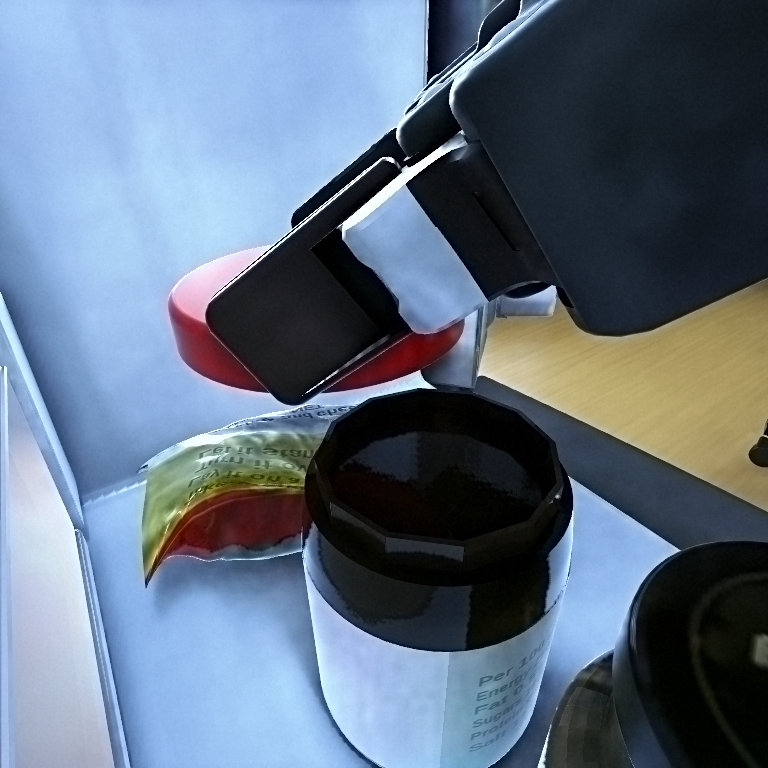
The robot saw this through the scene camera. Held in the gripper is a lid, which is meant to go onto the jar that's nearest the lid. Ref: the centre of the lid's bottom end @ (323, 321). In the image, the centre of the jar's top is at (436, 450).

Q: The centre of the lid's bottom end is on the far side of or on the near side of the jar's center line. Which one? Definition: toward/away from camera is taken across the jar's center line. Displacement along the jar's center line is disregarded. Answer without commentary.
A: Far side
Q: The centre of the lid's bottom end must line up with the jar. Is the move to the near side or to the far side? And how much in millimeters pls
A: 13.1 mm to the near side
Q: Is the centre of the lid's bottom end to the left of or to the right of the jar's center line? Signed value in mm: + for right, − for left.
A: -25.7
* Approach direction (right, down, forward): [0.02, 0.86, 0.51]
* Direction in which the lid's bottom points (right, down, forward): [0.03, 0.85, 0.52]
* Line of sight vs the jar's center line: 52°
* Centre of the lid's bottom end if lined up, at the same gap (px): (441, 343)
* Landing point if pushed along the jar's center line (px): (332, 421)
